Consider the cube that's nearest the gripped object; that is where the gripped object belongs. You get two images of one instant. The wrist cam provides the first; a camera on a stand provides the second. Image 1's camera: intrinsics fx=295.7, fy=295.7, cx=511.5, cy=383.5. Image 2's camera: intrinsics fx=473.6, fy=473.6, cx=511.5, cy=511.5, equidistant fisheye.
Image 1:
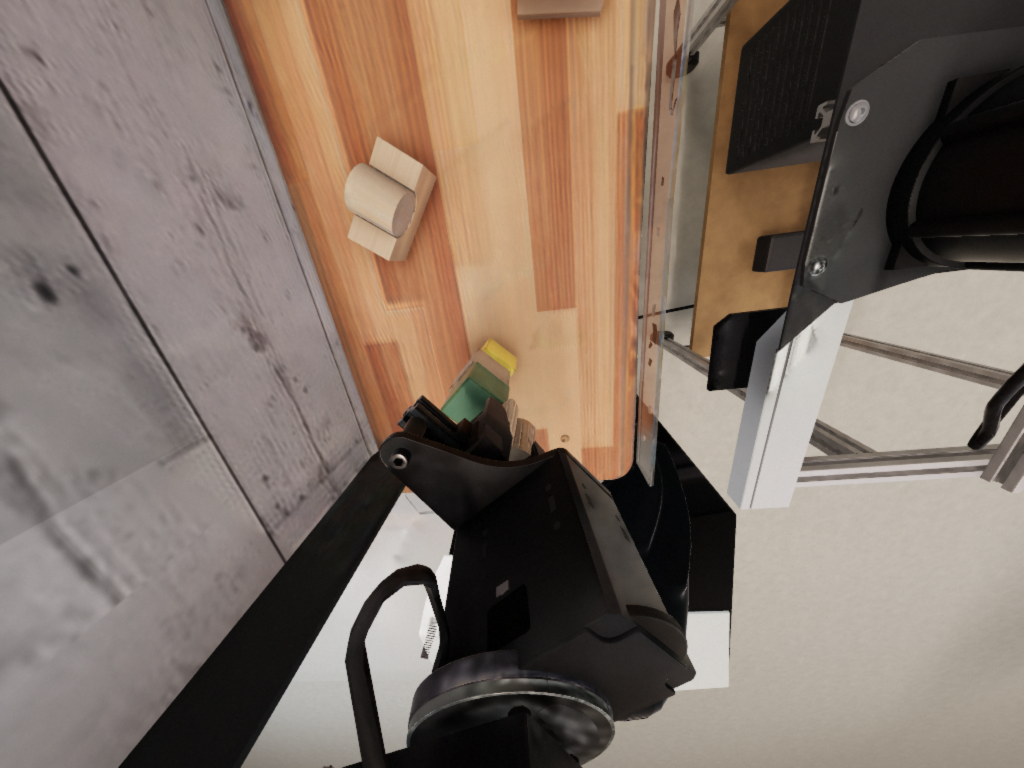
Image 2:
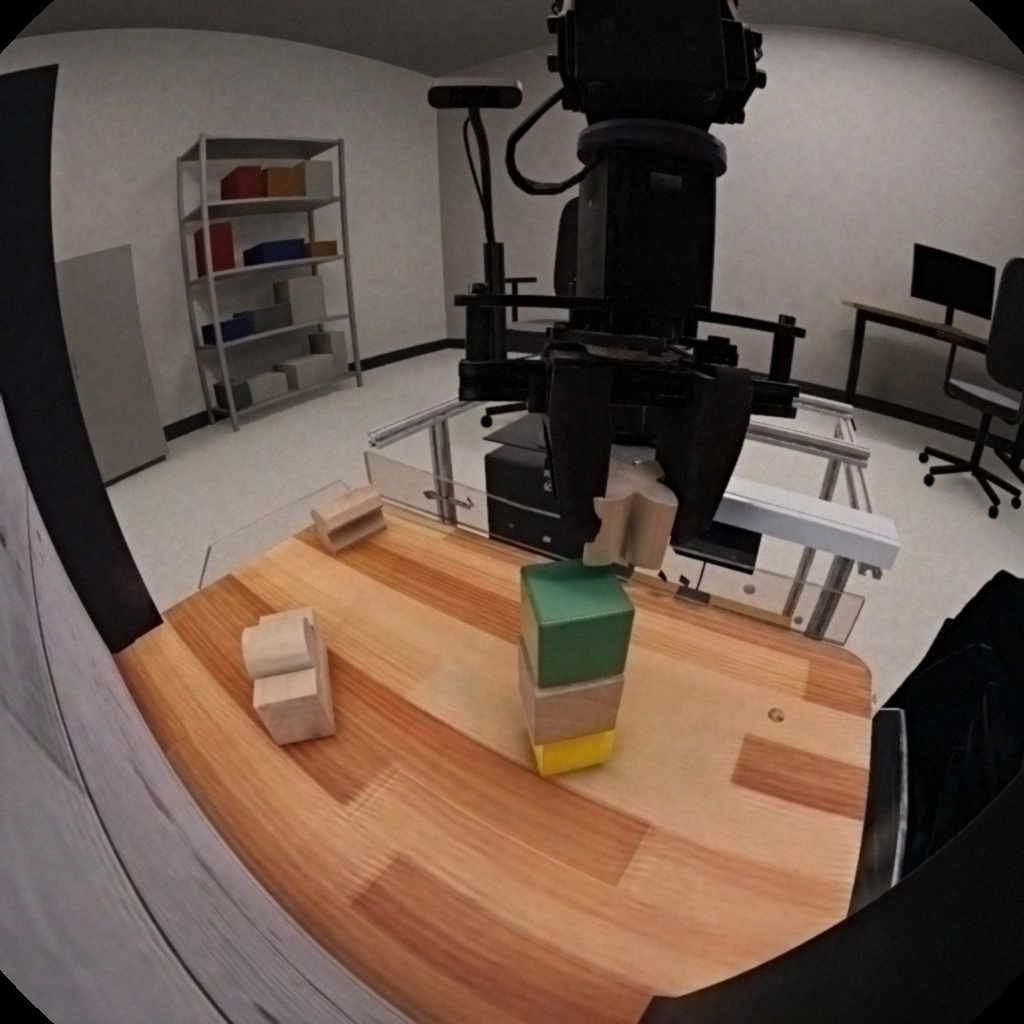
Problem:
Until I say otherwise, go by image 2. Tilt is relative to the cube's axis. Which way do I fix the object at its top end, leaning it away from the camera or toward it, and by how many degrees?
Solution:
Away from the camera, 7°
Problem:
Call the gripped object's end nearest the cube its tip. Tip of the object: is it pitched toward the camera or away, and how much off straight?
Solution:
Away, 7°
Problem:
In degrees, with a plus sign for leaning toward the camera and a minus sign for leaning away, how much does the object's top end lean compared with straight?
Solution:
+7°
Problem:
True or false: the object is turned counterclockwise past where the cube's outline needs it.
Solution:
False
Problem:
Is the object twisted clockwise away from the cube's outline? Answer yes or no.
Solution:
Yes
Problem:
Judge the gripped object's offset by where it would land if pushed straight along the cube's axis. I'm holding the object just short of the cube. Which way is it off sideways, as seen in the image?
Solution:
Right.
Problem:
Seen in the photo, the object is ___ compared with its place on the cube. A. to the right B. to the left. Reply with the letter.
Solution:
A
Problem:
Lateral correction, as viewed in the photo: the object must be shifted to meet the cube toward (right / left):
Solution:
Left
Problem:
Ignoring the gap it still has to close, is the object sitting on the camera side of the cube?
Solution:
No
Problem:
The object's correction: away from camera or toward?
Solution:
Toward the camera.
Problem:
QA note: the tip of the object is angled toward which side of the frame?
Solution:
Left
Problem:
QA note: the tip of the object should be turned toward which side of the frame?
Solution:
Right
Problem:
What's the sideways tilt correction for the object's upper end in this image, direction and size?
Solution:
Left, 4°
